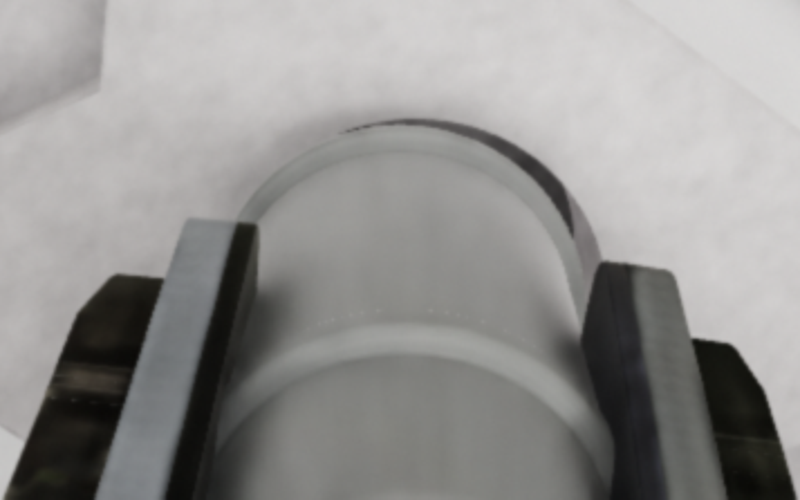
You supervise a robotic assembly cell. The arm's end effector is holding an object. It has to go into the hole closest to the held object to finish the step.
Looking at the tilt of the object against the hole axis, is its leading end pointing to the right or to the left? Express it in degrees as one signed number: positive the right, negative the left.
+0.8
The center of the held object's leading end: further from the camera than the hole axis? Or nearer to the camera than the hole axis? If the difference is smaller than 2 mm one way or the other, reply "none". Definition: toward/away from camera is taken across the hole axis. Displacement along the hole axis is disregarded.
Nearer
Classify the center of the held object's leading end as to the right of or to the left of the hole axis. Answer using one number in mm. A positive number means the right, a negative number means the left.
-1.9
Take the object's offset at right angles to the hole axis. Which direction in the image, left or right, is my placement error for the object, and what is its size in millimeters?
Left, 1.9 mm
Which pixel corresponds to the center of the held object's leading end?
(398, 302)
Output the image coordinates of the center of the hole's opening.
(414, 309)
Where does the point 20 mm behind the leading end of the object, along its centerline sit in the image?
(401, 372)
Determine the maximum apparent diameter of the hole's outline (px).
390
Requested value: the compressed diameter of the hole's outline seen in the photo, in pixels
369
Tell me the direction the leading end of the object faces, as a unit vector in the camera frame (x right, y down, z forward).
[-0.03, -0.16, 0.99]
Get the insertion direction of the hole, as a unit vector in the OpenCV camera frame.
[-0.05, -0.16, 0.99]
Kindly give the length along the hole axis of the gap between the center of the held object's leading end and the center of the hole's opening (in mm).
5.4
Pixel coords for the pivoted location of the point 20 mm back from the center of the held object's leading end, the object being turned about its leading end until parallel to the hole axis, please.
(404, 372)
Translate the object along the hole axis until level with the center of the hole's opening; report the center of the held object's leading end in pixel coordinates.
(397, 286)
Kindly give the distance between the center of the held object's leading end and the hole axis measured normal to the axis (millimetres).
3.8
